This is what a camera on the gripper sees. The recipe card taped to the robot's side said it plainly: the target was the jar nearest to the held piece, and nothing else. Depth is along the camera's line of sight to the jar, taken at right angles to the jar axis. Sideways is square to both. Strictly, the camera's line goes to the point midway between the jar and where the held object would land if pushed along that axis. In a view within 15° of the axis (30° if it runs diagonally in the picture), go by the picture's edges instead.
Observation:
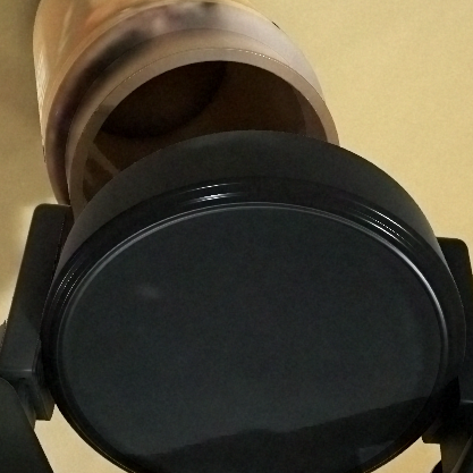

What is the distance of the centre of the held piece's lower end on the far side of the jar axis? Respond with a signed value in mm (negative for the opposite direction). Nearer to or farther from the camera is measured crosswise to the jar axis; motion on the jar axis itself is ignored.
3.8
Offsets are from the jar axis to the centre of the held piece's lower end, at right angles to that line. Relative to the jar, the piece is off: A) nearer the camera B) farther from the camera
B
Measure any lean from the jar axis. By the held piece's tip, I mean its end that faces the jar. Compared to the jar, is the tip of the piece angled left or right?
Right.
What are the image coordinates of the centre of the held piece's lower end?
[250, 310]
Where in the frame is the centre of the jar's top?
[211, 188]
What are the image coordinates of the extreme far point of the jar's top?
[259, 286]
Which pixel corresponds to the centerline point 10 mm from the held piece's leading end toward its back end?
[252, 343]
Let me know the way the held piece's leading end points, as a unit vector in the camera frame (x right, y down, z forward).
[-0.01, -0.58, 0.81]
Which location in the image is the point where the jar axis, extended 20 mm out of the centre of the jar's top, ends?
[233, 229]
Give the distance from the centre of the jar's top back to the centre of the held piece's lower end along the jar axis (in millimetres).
42.5
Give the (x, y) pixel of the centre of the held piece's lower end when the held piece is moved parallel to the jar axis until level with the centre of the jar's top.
[202, 208]
